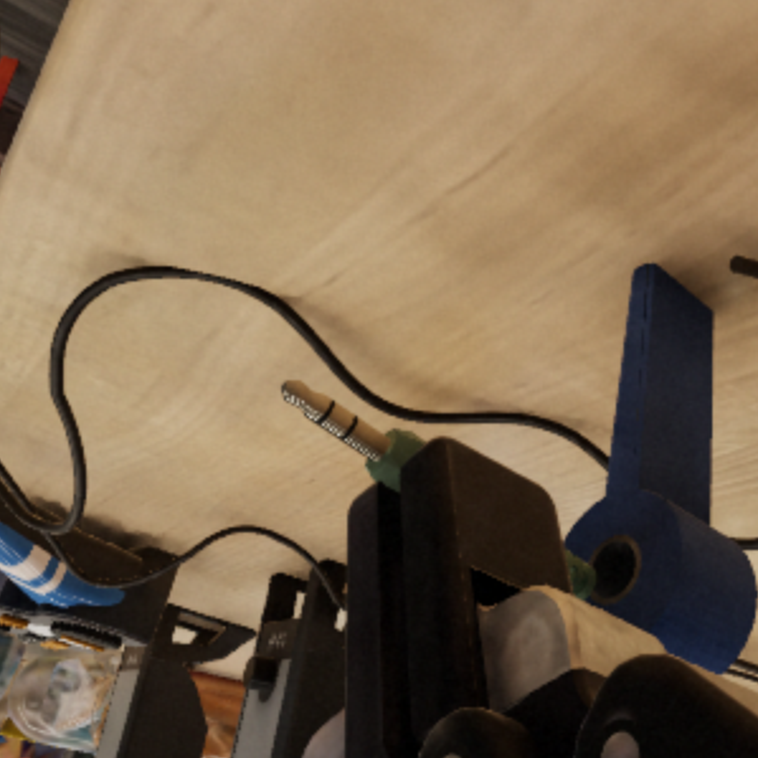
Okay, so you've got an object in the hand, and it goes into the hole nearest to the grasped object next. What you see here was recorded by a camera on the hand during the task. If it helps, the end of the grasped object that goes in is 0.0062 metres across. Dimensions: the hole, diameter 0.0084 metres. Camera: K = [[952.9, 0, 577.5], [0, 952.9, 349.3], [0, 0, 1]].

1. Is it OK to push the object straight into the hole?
Not yet. Tilt the object's rear end 6 degrees down in the image and 8 degrees closer to the camera, pivoting on its leading end. Shift the object 3.9 mm up in the image and 1.7 mm closer to the camera. Then slide it straight in.
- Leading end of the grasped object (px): (582, 585)
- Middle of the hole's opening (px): (612, 569)
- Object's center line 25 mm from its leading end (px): (450, 496)
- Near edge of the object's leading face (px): (593, 590)
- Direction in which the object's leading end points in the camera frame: [0.69, 0.57, 0.45]
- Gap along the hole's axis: 2.4 mm
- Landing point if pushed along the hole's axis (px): (593, 590)
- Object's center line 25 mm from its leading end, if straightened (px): (451, 521)
